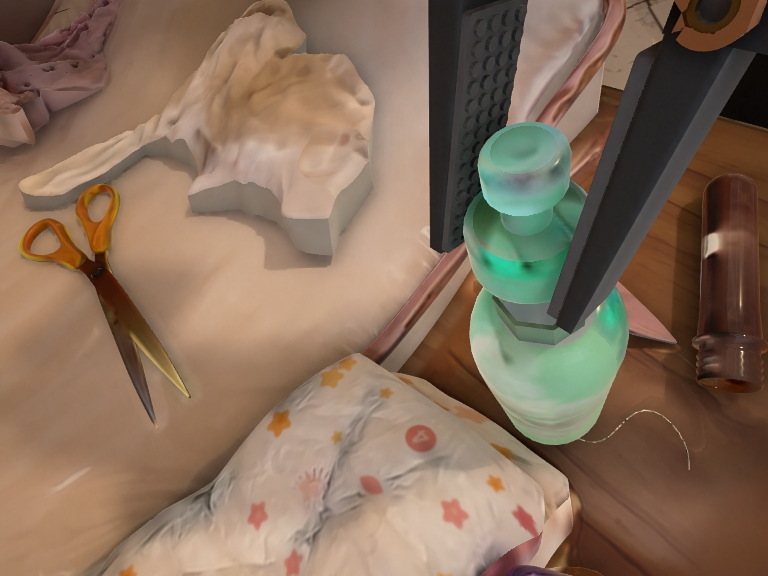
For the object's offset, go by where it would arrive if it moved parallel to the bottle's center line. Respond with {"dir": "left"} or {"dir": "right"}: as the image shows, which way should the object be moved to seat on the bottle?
{"dir": "right"}
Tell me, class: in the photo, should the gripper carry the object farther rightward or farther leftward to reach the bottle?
It should carry it farther rightward.
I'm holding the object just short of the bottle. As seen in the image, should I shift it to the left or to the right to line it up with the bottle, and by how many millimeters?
To the right, 2 mm
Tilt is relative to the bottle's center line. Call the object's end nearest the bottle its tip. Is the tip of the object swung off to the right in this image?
No.
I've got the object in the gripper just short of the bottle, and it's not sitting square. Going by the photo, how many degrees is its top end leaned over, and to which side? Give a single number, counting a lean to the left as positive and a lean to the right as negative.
-2°
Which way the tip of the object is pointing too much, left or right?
It points too much to the left.
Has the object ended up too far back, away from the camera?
Yes
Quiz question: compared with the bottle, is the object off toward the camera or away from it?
Away from it
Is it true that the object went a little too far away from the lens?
Yes
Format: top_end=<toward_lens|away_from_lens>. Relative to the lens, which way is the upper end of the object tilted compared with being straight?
top_end=away_from_lens
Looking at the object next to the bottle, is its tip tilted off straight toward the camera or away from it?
Its tip is tilted off toward the camera.
